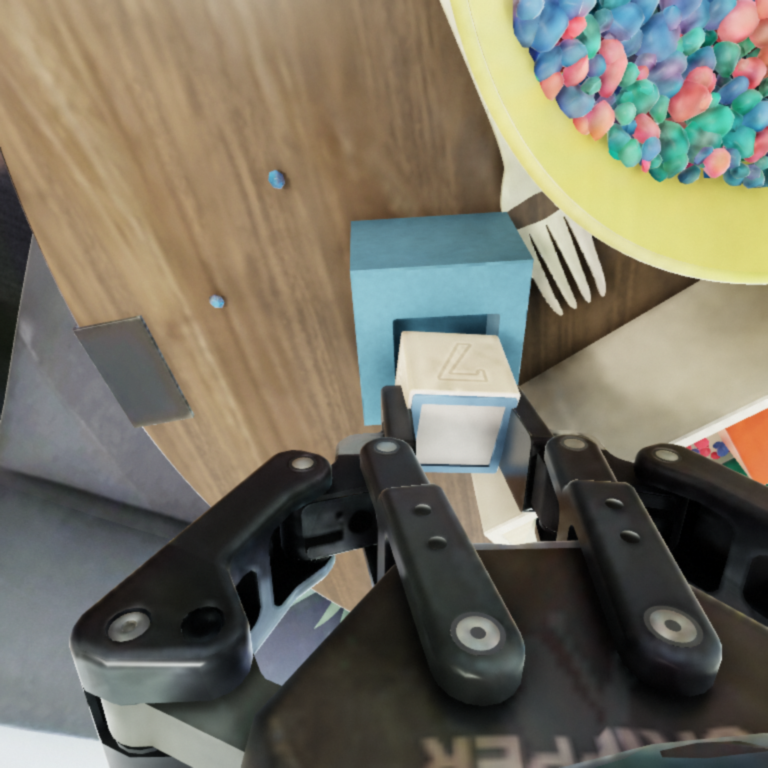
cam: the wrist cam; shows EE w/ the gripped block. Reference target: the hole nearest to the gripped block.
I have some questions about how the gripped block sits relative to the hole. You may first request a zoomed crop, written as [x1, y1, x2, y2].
[340, 270, 570, 500]
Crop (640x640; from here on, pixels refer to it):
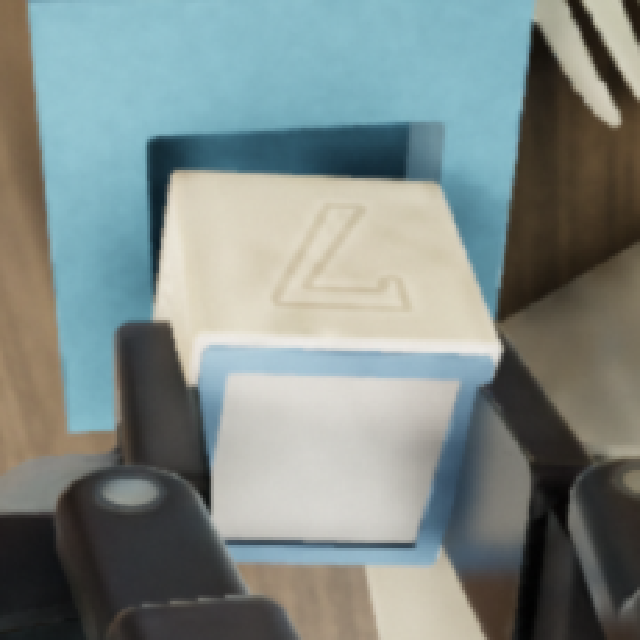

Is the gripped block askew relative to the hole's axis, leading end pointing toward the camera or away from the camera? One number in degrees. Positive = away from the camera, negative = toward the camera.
-1

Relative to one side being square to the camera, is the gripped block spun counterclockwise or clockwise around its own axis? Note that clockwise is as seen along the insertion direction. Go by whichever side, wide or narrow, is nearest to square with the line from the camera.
Clockwise

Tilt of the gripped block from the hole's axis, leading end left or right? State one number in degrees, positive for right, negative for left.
-1

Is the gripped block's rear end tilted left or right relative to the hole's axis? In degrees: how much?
Right, 1 deg

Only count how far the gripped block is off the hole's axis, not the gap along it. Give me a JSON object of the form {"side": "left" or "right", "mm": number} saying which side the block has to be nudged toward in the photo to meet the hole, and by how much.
{"side": "right", "mm": 2}

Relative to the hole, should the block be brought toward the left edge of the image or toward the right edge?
It should be brought toward the right edge.

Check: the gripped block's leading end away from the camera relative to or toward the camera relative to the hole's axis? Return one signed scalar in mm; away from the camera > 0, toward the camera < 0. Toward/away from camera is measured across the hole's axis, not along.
-1

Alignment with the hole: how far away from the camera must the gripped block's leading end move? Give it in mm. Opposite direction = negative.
1

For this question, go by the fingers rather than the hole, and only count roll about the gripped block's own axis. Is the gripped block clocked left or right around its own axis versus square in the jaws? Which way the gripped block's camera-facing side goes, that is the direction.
Right

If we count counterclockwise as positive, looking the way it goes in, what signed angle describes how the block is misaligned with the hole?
-8°

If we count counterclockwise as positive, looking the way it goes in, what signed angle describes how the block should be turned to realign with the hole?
8°

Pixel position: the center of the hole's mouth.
(293, 251)

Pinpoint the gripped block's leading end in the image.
(286, 282)

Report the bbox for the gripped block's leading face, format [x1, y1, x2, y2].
[143, 165, 441, 386]

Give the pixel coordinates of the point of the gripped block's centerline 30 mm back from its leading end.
(329, 463)

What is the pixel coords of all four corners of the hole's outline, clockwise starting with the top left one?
(145, 137), (446, 118), (425, 353), (156, 370)

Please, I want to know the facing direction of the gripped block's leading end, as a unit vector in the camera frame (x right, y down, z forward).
[-0.06, -0.62, 0.78]

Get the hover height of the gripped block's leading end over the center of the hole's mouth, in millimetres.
7 mm

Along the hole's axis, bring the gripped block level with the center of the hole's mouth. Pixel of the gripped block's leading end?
(279, 249)

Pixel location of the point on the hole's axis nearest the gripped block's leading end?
(300, 284)

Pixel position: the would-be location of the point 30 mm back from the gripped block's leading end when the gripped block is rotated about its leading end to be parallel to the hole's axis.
(322, 463)
